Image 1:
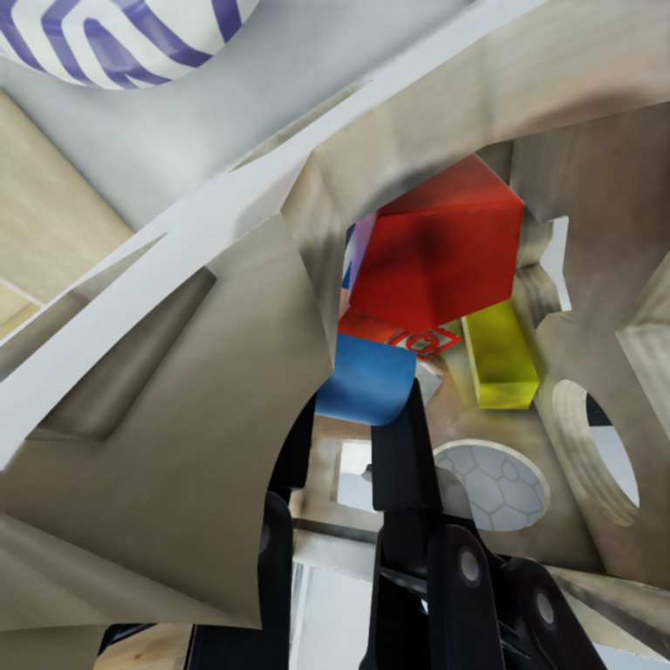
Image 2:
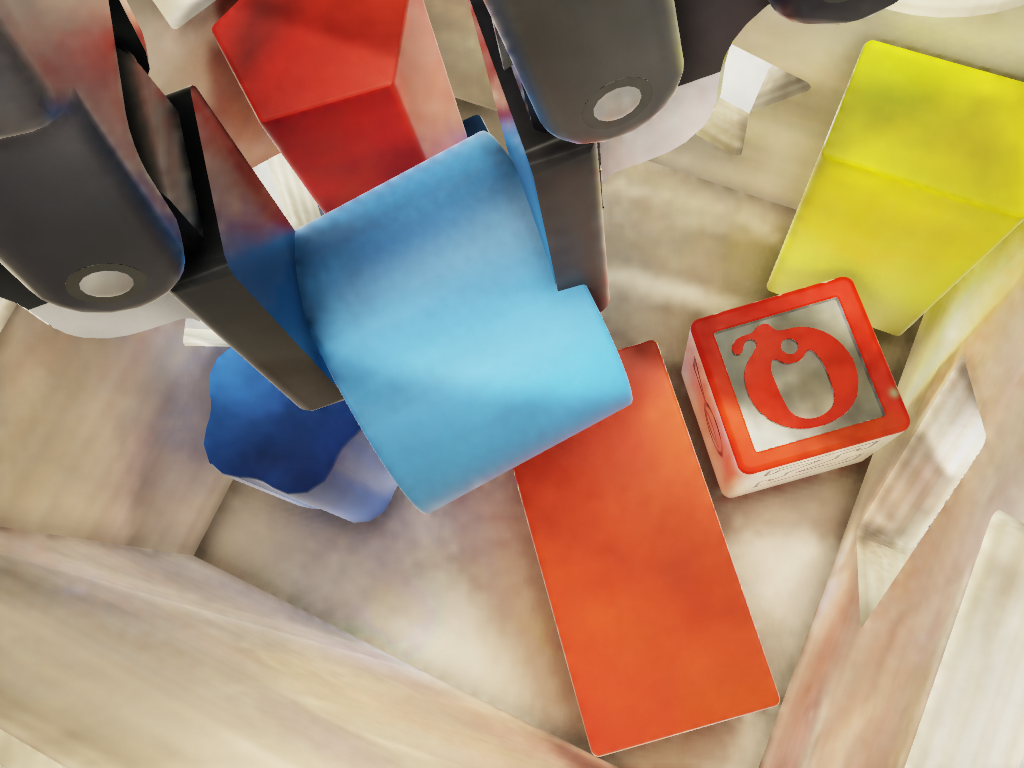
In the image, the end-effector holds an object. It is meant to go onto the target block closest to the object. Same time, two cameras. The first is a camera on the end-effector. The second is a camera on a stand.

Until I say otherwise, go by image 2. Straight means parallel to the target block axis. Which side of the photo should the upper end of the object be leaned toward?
The left.

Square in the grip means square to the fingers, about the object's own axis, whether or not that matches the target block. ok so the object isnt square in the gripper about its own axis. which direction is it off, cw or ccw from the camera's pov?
ccw

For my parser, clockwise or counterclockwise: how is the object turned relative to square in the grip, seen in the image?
counterclockwise

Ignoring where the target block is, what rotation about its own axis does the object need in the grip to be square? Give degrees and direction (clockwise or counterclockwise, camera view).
11° clockwise

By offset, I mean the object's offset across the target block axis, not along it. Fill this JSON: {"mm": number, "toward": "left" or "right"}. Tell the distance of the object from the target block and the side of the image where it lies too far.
{"mm": 21.6, "toward": "left"}

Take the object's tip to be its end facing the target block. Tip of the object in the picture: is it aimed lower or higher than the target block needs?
higher

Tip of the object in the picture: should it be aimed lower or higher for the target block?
lower

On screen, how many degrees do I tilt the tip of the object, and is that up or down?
3°, down

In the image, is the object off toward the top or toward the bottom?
Top

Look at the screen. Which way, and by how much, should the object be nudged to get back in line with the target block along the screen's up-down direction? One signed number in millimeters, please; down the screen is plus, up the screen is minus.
+24.9 mm

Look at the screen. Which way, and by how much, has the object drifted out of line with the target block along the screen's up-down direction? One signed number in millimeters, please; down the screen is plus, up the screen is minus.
-24.9 mm

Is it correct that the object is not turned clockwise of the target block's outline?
Yes
